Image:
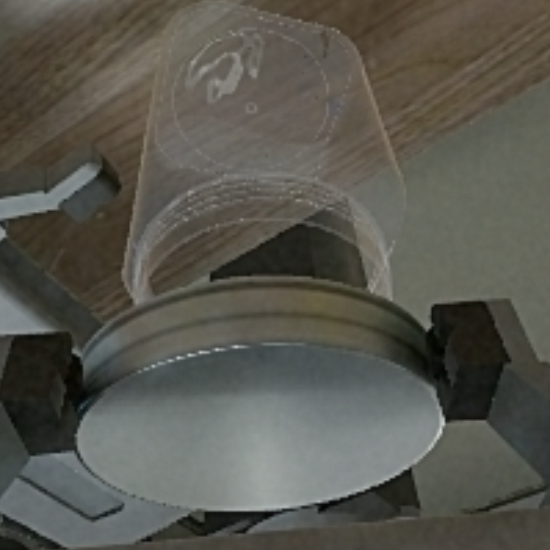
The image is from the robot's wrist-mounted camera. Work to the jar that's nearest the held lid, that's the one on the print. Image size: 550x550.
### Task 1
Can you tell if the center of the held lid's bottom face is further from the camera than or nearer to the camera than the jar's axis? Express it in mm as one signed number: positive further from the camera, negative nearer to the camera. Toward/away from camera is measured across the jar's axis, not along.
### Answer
-16
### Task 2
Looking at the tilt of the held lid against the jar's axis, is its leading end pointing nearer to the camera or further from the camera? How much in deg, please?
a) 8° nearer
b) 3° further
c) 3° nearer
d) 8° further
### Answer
a
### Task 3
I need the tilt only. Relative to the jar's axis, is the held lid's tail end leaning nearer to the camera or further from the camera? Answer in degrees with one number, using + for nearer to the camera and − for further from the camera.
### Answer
-8
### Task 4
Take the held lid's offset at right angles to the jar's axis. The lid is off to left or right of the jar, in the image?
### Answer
Left
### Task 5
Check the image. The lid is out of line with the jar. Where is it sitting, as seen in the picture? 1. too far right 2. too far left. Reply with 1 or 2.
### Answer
2
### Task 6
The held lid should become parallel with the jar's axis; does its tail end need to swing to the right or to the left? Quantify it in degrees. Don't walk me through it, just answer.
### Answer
0°
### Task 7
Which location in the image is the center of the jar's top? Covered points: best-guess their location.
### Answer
(265, 318)
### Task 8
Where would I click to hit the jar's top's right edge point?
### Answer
(394, 310)
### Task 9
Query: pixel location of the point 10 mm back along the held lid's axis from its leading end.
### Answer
(260, 424)
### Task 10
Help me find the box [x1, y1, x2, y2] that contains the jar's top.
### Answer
[133, 217, 393, 397]
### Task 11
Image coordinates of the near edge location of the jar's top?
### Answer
(260, 216)
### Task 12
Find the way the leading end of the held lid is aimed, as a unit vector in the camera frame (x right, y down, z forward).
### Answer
[-0.07, -0.75, 0.66]
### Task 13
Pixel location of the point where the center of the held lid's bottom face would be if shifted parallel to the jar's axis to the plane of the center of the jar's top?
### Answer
(252, 278)
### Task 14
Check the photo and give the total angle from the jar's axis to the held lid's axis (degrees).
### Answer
8
